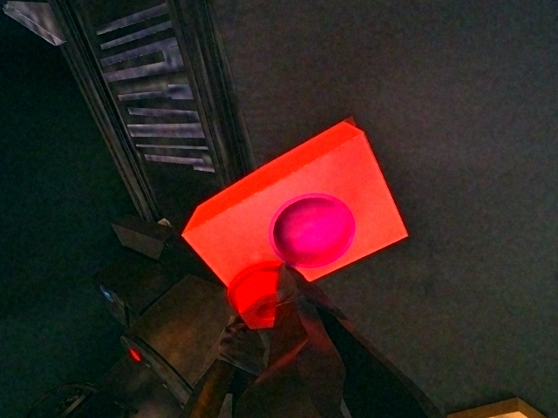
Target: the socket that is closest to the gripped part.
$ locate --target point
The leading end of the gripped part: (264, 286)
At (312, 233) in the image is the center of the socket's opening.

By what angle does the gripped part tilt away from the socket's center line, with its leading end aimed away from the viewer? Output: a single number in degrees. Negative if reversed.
-11
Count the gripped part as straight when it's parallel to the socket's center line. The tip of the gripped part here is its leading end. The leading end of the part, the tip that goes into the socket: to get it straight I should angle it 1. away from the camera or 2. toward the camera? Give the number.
1
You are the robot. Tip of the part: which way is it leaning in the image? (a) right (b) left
b
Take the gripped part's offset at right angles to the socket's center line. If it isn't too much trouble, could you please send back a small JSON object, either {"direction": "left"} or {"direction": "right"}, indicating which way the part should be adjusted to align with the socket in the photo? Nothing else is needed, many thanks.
{"direction": "right"}
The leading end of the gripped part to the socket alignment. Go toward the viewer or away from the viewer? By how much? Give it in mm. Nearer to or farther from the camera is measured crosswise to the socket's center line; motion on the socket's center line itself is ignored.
18.2 mm toward
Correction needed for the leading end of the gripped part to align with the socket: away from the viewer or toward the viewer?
Toward
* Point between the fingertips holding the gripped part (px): (269, 295)
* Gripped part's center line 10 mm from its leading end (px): (268, 304)
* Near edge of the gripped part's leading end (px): (260, 261)
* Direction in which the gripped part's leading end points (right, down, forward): [-0.24, -0.56, 0.79]
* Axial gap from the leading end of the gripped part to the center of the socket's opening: 13.6 mm
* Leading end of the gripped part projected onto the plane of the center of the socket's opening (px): (264, 268)
